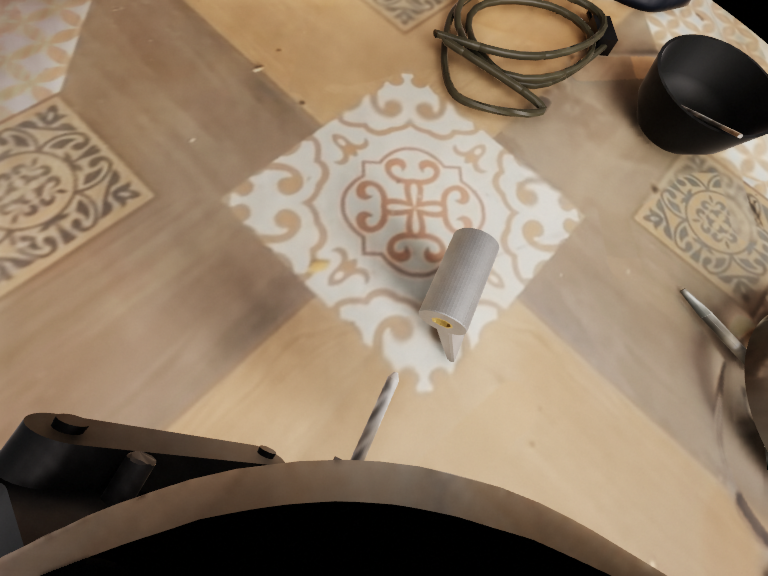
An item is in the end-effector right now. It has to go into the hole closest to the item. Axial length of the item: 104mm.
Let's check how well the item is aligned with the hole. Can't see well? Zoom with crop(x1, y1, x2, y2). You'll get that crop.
crop(330, 270, 530, 470)
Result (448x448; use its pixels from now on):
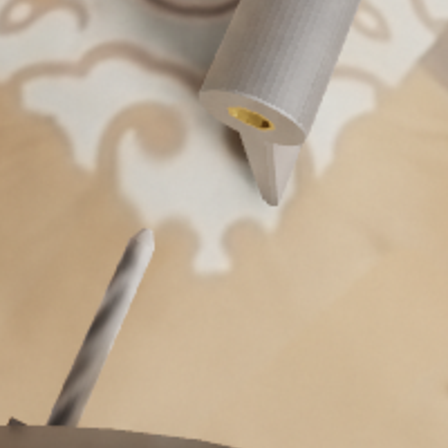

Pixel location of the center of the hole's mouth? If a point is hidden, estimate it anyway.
(251, 118)

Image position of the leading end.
(148, 229)

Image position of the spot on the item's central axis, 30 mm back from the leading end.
(81, 380)

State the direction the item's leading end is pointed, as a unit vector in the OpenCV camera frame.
[0.42, -0.86, 0.28]

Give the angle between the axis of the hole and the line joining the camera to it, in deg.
72.0°

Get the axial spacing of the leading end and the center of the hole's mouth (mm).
28.8 mm

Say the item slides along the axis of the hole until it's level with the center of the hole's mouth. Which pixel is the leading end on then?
(205, 101)

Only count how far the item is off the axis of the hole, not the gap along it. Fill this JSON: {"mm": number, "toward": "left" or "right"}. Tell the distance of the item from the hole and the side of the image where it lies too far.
{"mm": 9.9, "toward": "left"}

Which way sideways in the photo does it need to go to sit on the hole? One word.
right

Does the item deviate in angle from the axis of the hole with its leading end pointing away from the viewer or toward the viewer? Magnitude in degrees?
Toward, 2.8°
